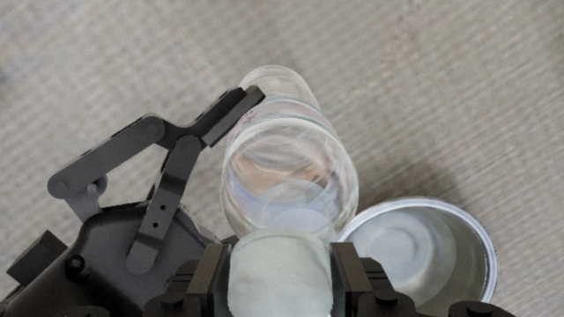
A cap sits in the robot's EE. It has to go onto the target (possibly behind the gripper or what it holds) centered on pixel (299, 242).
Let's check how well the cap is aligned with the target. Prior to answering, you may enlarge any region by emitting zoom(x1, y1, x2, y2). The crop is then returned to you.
zoom(160, 87, 390, 317)
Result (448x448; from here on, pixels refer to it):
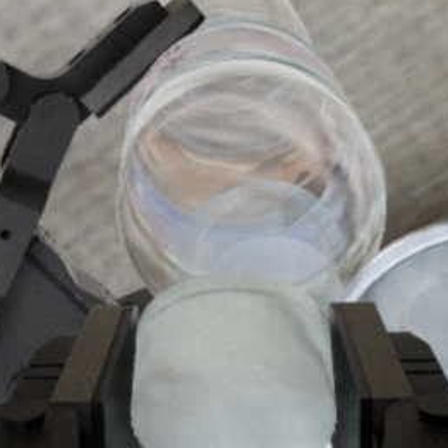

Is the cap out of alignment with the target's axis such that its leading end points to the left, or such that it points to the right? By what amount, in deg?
right, 7 degrees

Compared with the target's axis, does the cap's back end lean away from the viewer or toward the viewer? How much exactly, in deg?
away, 19 degrees

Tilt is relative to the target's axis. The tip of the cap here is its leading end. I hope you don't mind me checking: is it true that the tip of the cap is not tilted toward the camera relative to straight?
No

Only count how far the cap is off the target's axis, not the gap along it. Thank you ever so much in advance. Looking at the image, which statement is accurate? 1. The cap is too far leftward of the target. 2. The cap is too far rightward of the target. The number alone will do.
1

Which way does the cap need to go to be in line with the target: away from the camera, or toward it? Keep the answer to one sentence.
It needs to go away from the camera.

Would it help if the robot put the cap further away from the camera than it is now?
Yes

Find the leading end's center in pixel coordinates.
(233, 339)

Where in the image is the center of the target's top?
(270, 302)

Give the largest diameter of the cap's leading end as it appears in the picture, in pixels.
194 px

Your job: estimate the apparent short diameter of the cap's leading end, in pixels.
129 px

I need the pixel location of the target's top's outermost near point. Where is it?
(260, 235)

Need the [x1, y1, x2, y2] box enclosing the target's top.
[196, 235, 343, 366]

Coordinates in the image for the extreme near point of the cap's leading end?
(217, 271)

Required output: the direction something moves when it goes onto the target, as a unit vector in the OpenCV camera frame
[-0.06, -0.32, 0.95]

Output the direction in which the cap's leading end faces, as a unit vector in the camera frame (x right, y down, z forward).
[0.01, -0.63, 0.78]

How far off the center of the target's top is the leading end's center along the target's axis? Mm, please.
13.1 mm

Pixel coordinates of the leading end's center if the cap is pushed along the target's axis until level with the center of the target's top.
(228, 299)
